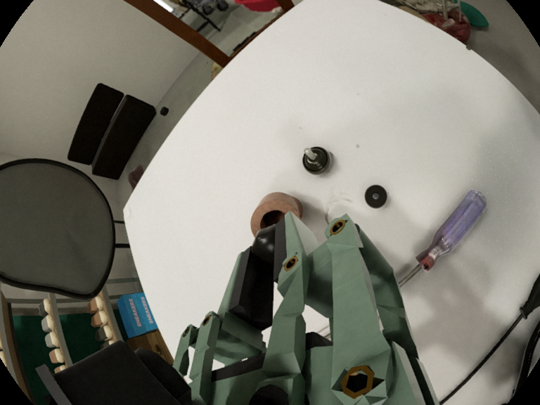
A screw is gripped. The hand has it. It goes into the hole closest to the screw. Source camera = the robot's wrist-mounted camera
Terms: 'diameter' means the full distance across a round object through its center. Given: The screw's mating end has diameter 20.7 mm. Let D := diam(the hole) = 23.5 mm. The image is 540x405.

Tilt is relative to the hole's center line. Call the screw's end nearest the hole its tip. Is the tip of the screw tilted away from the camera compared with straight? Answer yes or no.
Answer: no
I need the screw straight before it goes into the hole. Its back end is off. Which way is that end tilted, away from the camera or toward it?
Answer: Away from the camera.
